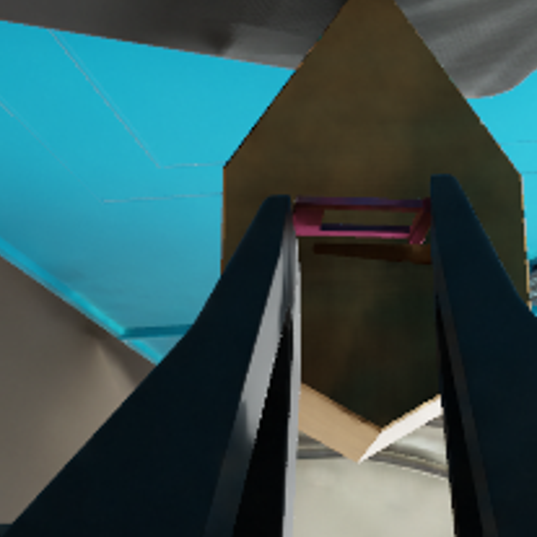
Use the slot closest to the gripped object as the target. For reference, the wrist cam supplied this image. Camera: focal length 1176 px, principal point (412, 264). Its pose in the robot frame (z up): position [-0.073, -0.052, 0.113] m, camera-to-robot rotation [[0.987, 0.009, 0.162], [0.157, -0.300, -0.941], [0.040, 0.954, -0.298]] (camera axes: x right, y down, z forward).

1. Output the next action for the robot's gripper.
Shift the gripped object 3.9 mm to the right and 2.7 mm further from the camera. Then slide it straight in.
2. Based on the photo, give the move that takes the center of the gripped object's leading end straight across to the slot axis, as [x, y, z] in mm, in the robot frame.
[4.6, 0.0, -1.1]
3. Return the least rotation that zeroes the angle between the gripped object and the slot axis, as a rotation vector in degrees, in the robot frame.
[1, 0, 1]
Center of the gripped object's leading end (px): (355, 236)
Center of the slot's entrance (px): (378, 253)
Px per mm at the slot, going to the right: 6.6
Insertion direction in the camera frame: [-0.16, 0.30, 0.94]
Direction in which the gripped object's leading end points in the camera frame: [-0.17, 0.31, 0.94]
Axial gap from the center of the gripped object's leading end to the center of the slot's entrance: 11.1 mm
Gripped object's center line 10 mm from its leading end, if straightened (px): (364, 212)
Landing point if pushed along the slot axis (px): (347, 260)
